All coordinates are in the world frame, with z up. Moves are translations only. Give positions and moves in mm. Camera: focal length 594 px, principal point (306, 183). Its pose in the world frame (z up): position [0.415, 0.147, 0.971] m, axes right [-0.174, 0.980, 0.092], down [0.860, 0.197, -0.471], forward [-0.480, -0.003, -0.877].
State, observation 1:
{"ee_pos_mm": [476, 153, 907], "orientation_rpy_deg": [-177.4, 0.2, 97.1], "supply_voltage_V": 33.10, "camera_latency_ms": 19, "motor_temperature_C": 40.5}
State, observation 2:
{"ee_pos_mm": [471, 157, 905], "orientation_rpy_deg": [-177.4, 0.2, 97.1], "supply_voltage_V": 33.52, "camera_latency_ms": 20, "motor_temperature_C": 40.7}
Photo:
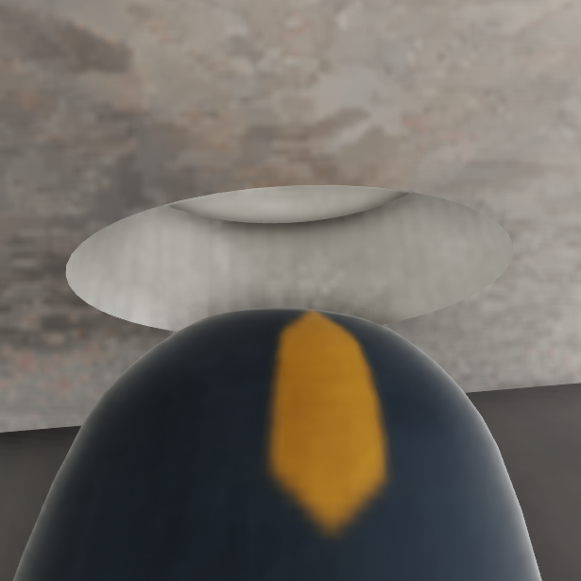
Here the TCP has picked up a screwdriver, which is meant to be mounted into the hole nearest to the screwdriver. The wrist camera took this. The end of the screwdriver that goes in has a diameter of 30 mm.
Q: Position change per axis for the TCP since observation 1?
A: [-5, 4, -2]
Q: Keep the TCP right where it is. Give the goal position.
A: [471, 157, 905]
